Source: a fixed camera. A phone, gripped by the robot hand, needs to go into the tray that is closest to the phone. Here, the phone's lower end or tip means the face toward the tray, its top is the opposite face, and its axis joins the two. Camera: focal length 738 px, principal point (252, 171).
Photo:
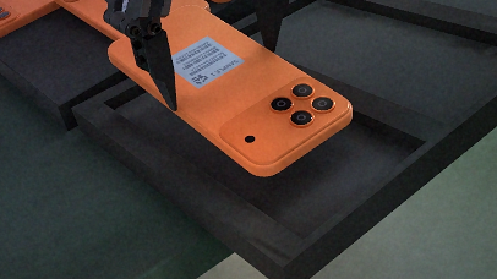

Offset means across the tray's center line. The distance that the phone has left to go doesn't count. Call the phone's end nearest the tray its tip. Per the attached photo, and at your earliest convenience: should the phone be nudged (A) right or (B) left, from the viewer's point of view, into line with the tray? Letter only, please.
A

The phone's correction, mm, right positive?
8.3 mm

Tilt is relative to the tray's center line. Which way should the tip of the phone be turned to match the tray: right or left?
Right

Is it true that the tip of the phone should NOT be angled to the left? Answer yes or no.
yes

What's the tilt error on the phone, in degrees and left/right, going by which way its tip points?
6° left

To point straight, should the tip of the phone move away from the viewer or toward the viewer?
toward

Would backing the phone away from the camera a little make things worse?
Yes
